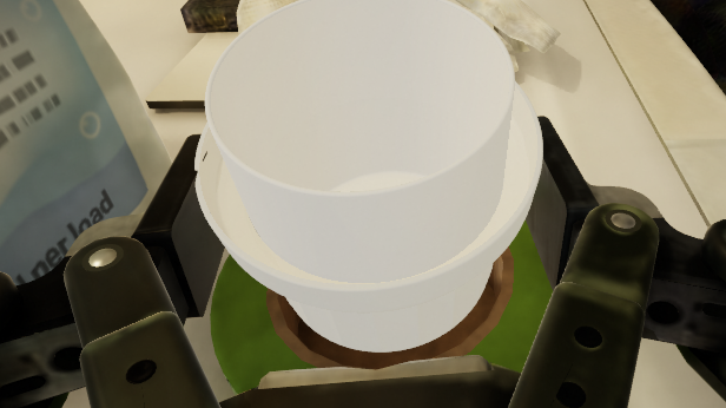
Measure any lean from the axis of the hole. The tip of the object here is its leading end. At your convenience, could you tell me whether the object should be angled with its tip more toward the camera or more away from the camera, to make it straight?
Toward
